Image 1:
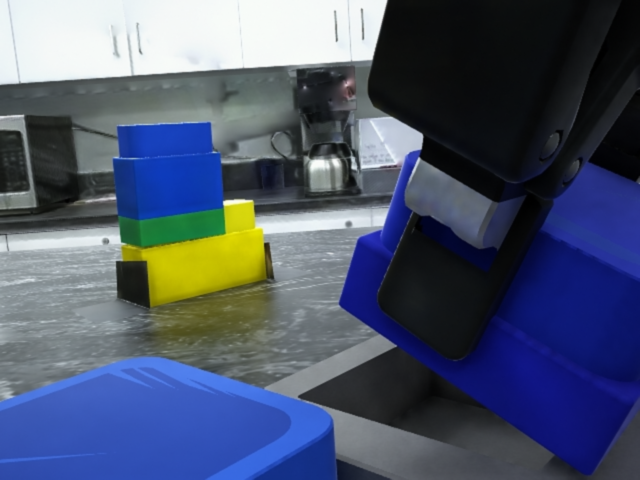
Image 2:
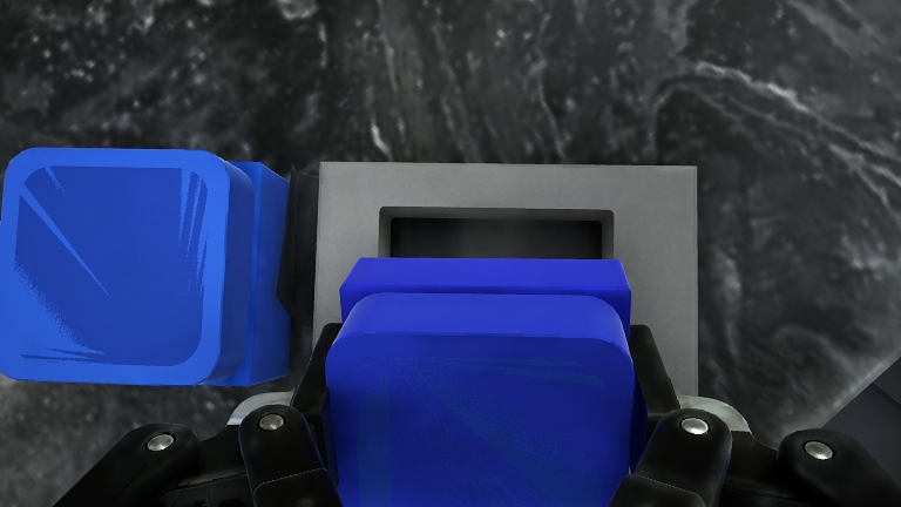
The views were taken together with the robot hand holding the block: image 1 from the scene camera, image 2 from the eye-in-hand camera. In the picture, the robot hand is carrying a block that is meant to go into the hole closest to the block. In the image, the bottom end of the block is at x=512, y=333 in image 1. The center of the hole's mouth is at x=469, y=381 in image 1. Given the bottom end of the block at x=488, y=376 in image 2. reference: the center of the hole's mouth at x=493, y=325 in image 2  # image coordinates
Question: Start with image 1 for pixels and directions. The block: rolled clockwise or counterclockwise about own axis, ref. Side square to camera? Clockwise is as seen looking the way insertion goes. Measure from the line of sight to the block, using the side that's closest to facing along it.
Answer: Clockwise
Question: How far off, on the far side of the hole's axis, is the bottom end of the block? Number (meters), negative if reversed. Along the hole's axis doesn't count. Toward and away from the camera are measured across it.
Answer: -0.0067
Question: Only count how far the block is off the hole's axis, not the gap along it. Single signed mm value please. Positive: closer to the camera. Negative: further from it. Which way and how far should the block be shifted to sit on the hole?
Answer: -6.7
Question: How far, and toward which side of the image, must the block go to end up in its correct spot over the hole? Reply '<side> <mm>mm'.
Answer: left 10.8mm
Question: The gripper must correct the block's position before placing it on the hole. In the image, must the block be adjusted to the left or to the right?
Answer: To the left
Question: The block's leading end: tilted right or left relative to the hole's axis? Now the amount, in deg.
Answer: Left, 21°
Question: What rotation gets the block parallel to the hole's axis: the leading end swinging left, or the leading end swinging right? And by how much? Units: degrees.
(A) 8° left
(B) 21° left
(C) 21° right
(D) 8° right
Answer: C
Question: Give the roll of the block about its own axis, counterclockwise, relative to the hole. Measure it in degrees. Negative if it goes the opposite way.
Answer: 1
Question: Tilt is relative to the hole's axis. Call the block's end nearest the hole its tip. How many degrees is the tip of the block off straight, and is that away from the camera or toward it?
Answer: 14°, away from the camera
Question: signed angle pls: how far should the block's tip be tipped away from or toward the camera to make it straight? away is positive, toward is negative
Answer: -14°
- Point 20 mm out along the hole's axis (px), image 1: x=467, y=308
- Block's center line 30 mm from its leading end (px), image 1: x=561, y=226
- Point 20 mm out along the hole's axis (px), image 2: x=492, y=326
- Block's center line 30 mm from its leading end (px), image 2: x=480, y=444
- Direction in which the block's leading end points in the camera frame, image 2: [0.10, -0.33, 0.94]
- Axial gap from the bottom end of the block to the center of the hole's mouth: 0.0155 m
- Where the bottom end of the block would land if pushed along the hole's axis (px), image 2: x=488, y=372
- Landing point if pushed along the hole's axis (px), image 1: x=513, y=393
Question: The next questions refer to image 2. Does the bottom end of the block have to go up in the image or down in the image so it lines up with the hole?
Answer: Up
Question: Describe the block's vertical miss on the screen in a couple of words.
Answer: Too far down
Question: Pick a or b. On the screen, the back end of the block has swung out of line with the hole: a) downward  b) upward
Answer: a
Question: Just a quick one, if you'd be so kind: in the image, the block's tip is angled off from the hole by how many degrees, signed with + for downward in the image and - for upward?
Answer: -24°
